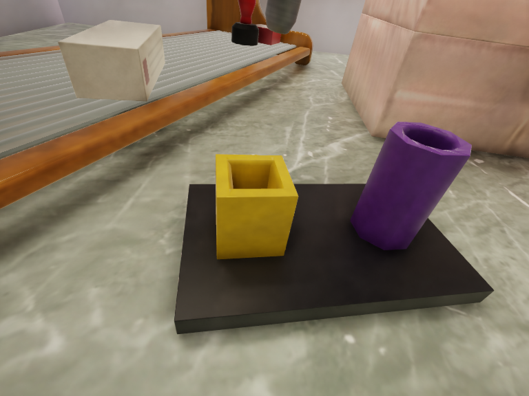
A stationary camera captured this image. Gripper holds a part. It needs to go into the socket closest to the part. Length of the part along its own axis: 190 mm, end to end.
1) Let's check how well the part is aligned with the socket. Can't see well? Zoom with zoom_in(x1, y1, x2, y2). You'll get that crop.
zoom_in(90, 0, 380, 290)
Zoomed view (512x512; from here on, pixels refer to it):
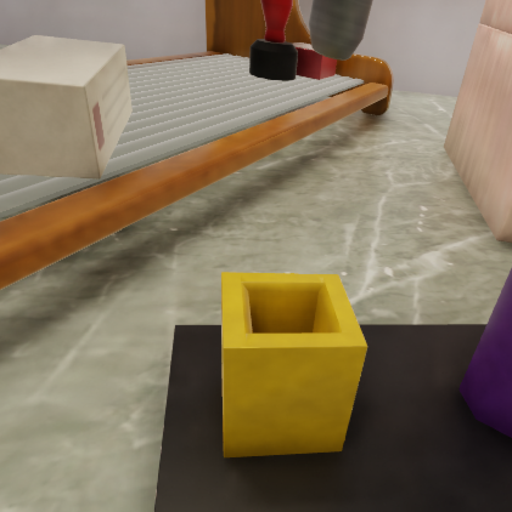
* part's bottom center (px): [330, 54]
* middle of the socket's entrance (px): [288, 305]
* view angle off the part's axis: 79°
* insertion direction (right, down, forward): [-0.11, 0.78, 0.62]
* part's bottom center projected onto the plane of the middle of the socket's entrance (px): [301, 298]

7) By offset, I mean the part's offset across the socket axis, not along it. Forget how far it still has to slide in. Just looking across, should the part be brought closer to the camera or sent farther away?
closer

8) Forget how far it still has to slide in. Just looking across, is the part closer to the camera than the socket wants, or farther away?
farther away

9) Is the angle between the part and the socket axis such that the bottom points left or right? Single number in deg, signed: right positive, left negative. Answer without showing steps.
-7

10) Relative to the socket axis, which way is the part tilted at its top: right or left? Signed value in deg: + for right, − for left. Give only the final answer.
7

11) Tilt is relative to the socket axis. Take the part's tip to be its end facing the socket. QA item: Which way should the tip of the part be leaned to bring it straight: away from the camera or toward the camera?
The tip should be leaned 6° toward the camera.
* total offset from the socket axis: 4.1 mm
